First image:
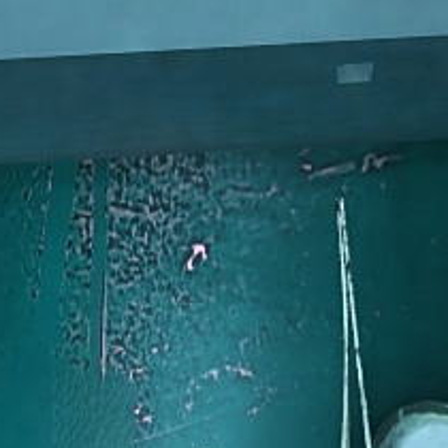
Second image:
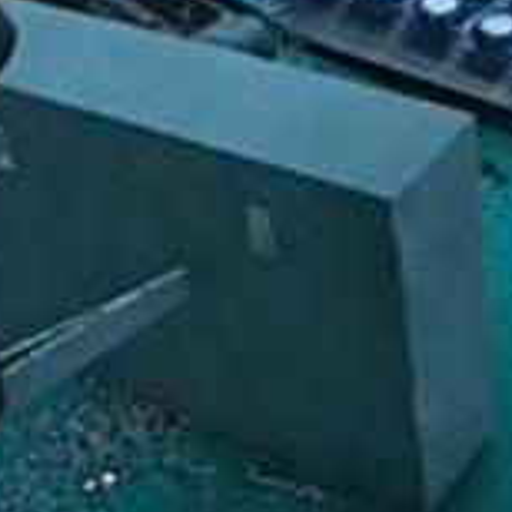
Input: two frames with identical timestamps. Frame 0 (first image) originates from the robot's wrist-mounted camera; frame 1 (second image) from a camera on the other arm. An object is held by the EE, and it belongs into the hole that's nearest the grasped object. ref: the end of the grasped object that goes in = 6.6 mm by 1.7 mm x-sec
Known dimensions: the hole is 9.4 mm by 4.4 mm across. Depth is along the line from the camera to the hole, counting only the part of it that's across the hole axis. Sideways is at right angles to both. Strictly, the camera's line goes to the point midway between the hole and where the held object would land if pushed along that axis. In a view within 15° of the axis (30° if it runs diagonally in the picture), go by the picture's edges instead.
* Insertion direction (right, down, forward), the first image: [-0.06, -0.99, -0.09]
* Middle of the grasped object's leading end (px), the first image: (340, 203)
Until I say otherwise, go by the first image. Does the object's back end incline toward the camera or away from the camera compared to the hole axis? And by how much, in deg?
Toward, 15°
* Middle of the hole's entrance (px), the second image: (260, 230)
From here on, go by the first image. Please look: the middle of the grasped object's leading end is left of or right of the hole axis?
Left
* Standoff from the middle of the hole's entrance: 19.1 mm
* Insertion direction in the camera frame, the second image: [0.51, -0.61, 0.61]
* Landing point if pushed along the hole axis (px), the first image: (332, 74)
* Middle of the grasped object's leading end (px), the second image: (184, 283)
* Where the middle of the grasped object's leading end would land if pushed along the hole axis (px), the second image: (245, 223)
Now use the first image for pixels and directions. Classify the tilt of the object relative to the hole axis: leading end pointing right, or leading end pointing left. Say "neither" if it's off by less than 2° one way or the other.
neither
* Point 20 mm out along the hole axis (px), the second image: (196, 292)
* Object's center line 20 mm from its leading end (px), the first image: (347, 332)
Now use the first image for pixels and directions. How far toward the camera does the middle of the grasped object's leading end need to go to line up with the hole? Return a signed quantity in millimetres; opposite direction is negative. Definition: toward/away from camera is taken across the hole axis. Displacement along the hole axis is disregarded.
-0.4
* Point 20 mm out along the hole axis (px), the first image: (363, 208)
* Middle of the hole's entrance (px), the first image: (354, 73)
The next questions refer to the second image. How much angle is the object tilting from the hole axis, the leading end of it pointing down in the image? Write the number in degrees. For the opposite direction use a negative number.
+10
